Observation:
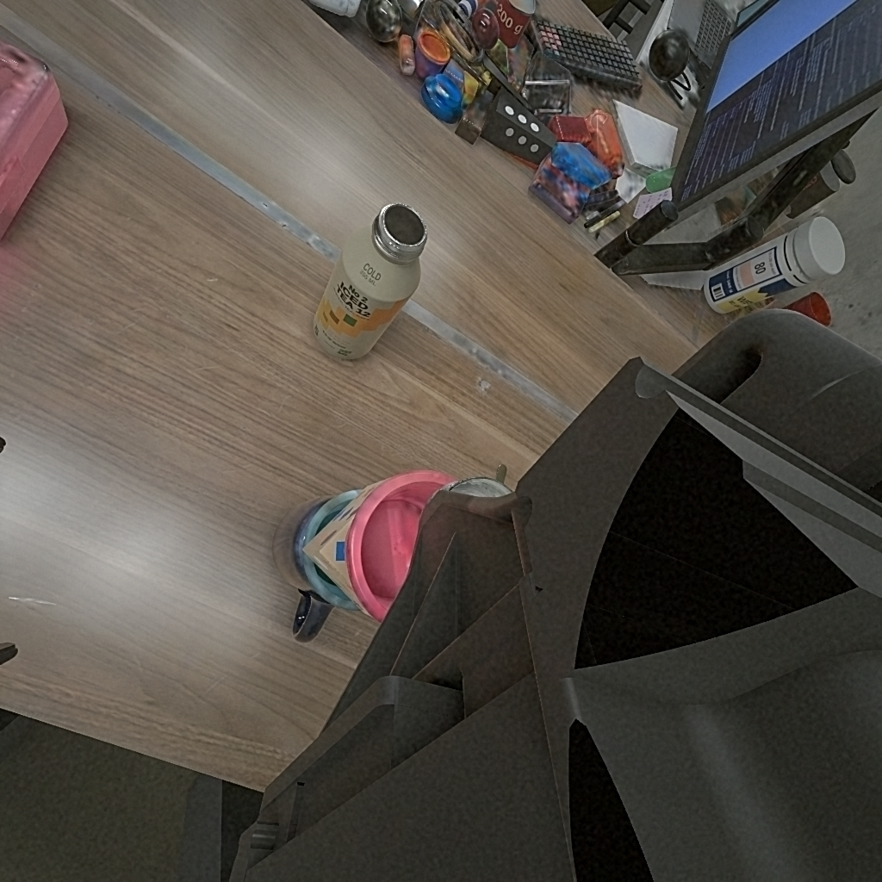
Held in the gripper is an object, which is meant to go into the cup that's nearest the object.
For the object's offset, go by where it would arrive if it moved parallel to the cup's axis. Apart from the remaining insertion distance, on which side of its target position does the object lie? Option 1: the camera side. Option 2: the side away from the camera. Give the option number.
1

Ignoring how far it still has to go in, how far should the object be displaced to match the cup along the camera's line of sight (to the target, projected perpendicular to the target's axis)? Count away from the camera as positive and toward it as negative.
+2.8 mm

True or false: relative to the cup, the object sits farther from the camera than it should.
False

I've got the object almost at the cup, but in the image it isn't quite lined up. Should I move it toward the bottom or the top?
bottom
